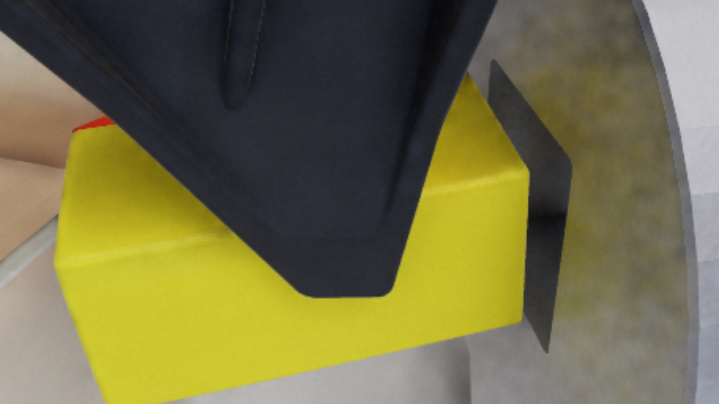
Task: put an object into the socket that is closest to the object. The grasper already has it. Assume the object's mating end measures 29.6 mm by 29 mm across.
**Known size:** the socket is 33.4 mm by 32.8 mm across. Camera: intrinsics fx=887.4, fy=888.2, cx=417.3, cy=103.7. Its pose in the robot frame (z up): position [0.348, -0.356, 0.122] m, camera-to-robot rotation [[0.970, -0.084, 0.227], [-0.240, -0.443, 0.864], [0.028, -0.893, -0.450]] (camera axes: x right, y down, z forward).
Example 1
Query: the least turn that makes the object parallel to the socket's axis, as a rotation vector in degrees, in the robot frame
[0, 5, -1]

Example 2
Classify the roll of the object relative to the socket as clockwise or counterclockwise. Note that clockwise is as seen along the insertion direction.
Clockwise

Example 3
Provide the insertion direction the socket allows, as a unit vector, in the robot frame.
[1.00, 0.00, 0.00]

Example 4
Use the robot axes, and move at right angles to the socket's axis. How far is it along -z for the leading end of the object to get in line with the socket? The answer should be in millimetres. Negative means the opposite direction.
0

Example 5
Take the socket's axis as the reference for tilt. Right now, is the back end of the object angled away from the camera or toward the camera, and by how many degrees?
Away from the camera, 2 degrees

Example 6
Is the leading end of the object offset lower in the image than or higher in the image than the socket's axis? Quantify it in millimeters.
Higher, 2 mm

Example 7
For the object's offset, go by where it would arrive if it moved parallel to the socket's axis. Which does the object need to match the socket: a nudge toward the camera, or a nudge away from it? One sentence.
It needs a nudge toward the camera.

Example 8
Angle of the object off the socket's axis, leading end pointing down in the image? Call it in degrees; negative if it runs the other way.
-4

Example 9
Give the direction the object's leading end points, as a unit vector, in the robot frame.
[1.00, 0.01, 0.09]

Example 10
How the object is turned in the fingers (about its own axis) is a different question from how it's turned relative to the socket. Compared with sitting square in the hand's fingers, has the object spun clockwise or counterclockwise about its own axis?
Clockwise

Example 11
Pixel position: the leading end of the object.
(494, 191)

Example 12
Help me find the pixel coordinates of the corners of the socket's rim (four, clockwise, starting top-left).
(491, 54), (573, 163), (547, 359), (478, 225)

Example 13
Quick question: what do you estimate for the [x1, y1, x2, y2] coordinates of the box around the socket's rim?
[478, 54, 573, 359]

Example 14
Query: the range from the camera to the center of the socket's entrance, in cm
13.5 cm

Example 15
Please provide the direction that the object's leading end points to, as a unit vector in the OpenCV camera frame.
[0.97, -0.16, 0.20]

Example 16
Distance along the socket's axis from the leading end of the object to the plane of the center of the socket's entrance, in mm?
3 mm

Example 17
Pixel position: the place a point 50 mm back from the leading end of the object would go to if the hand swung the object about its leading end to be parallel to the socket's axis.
(155, 229)

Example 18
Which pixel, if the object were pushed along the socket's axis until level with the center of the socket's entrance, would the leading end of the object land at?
(511, 189)

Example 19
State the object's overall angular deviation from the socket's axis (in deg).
5 degrees
